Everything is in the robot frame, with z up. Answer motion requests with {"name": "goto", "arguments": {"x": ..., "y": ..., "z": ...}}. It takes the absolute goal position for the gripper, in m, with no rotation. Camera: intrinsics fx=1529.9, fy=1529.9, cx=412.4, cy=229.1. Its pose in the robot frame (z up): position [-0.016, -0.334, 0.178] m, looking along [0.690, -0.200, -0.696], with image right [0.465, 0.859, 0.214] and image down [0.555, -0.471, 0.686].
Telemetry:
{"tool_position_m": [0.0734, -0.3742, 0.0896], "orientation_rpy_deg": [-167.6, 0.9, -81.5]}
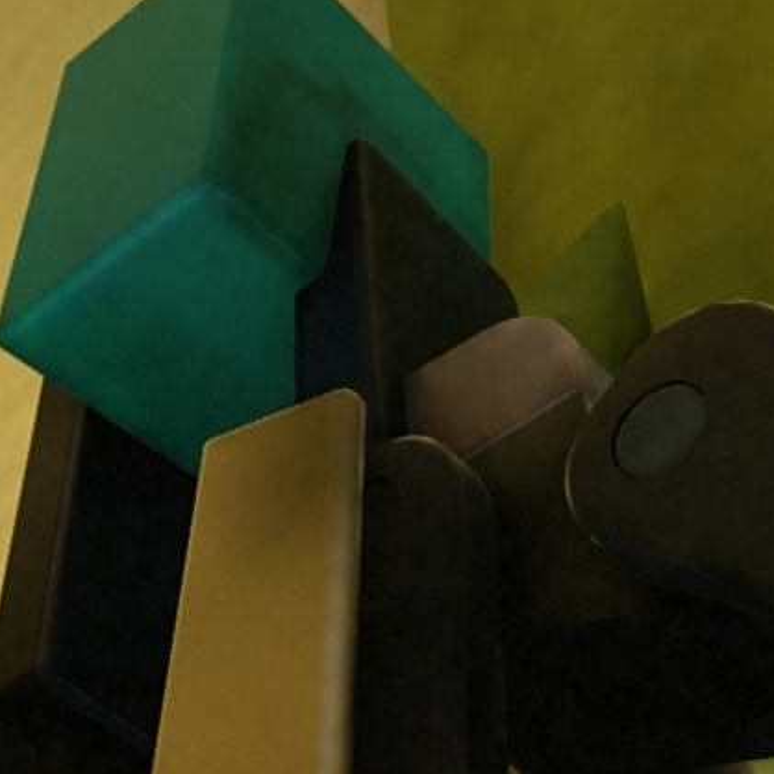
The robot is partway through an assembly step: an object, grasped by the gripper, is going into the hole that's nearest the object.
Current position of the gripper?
[0.0734, -0.3742, 0.0896]

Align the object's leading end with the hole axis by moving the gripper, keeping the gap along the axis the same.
{"name": "goto", "arguments": {"x": 0.0739, "y": -0.3754, "z": 0.0872}}

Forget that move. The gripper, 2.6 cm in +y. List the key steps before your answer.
Now at [0.0734, -0.3742, 0.0896]
Move by [0.0000, 0.0260, 0.0000]
x: 0.0734 + 0.0000 = 0.0734
y: -0.3742 + 0.0260 = -0.3482
z: 0.0896 + 0.0000 = 0.0896
Answer: {"name": "goto", "arguments": {"x": 0.0734, "y": -0.3482, "z": 0.0896}}
